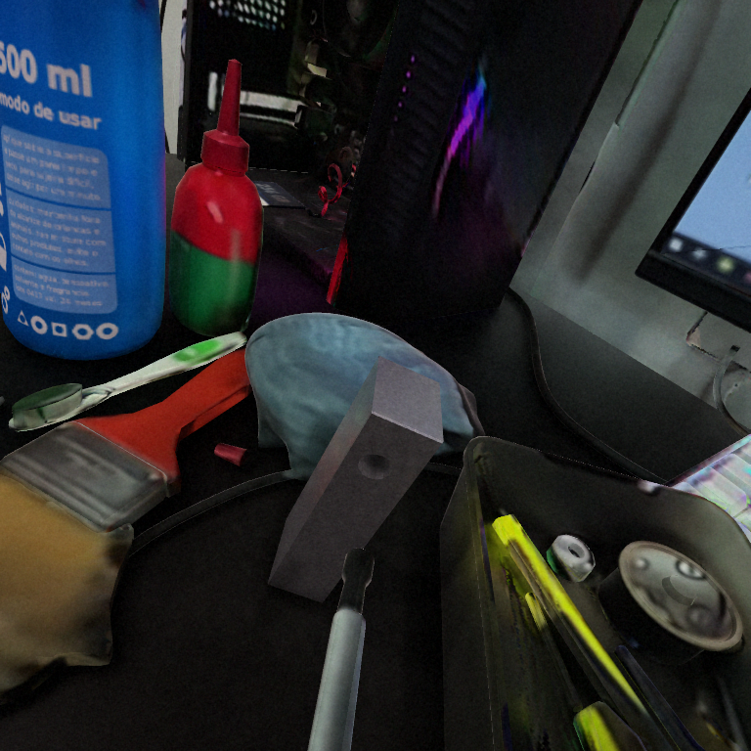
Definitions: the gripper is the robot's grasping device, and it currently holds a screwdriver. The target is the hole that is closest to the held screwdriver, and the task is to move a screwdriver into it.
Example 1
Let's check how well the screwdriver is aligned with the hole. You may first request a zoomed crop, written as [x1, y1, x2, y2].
[220, 320, 570, 670]
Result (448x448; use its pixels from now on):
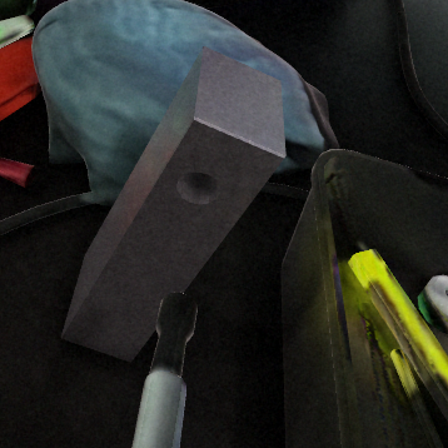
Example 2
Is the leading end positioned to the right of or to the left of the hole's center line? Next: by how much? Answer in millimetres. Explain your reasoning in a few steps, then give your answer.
Leading end at [179, 303], hole at [198, 188]
Gap along the axis ≈ 26.4 mm
Pushed straight in, it lands at [193, 188]
Its miss has a component of 5.4 px to the left
Scale that way ≈ 5.07 px/mm
Offset = 5.4 / 5.07 = 1.1 mm
Answer: 1.1 mm left
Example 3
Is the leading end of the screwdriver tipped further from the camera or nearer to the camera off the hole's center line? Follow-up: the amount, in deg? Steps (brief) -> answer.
Leading end at [179, 303]
20 mm back along its center line: [160, 424]
If it were straight, that would be at [164, 432]
The difference has a component of 7.3 px nearer to the camera
At about 3.92 px/mm, that's 7.3 / 3.92 = 1.9 mm
Its back end leans asin(1.9 / 20) = 5° that way, so its leading end points further from the camera
Answer: 5 degrees further
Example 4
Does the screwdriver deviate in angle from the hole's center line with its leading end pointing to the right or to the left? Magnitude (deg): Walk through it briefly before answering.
Leading end at [179, 303]
20 mm back along its center line: [160, 424]
If it were straight, that would be at [164, 432]
The difference has a component of 4.7 px to the left
At about 7.56 px/mm, that's 4.7 / 7.56 = 0.6 mm
Its back end leans asin(0.6 / 20) = 2° that way, so its leading end points to the right
Answer: 2 degrees right
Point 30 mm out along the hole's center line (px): [184, 323]
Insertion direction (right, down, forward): [0.07, -0.54, 0.84]
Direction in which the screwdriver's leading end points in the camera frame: [0.10, -0.45, 0.89]
